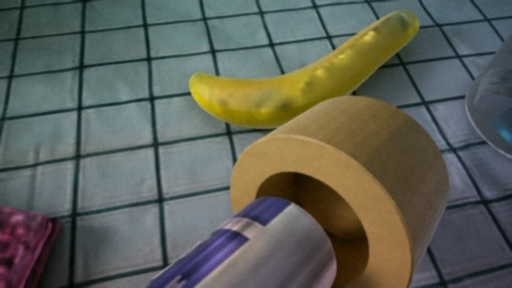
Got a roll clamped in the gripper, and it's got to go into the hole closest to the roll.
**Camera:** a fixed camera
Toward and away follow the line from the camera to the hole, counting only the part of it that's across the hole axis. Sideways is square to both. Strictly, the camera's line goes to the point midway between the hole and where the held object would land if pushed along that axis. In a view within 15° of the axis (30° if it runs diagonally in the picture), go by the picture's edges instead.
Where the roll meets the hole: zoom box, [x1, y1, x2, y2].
[190, 8, 470, 288]
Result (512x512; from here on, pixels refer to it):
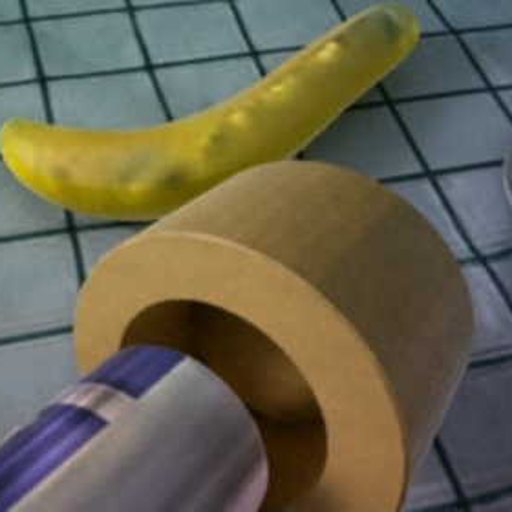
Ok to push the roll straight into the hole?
No. Move the roll 9.2 mm toward the camera. Then guide it straight in.
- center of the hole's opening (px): (211, 406)
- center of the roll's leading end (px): (183, 426)
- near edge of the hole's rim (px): (274, 341)
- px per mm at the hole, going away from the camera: 3.7
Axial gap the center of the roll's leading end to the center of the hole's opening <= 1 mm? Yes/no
yes
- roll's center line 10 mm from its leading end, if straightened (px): (153, 457)
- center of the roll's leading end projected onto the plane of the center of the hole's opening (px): (184, 425)
